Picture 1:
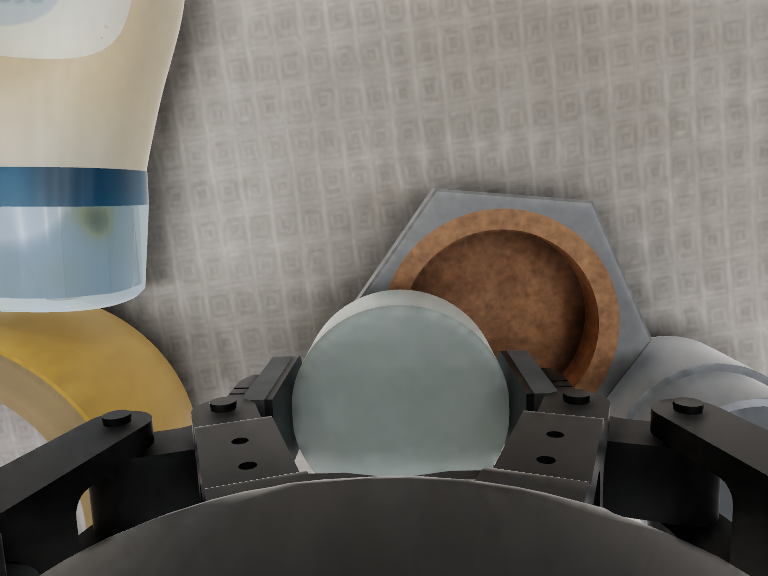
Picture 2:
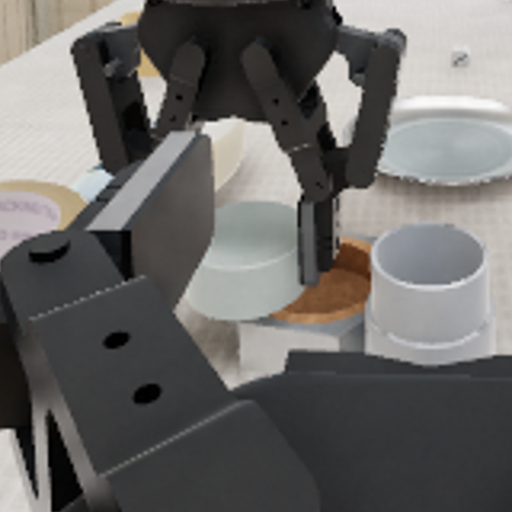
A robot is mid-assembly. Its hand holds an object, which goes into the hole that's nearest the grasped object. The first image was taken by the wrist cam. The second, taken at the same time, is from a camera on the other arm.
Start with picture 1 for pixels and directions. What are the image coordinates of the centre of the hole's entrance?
(499, 327)
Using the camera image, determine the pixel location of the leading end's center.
(400, 384)
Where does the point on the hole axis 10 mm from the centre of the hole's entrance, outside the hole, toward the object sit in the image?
(505, 336)
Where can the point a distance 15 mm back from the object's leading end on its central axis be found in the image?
(400, 403)
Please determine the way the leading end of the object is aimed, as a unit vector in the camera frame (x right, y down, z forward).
[0.03, -0.17, 0.99]
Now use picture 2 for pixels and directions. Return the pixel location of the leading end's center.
(248, 280)
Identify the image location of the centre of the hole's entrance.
(319, 275)
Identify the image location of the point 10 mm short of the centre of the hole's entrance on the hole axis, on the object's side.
(318, 253)
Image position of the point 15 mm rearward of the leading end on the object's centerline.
(247, 246)
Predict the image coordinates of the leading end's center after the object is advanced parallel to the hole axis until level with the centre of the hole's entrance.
(248, 289)
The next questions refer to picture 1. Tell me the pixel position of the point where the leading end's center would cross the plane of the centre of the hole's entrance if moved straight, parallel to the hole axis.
(400, 379)
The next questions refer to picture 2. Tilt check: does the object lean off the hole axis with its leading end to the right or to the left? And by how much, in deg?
0°
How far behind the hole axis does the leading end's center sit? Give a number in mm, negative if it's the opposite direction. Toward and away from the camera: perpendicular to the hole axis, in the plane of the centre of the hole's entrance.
-5.1
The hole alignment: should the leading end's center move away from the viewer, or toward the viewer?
Away
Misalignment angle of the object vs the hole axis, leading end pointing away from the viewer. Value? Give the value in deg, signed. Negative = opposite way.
1
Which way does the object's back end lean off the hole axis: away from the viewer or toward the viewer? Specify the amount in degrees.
Toward, 1°
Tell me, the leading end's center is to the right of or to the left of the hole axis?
Left
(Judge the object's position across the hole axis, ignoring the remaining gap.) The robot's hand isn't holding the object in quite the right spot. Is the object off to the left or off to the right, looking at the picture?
It's off to the left.
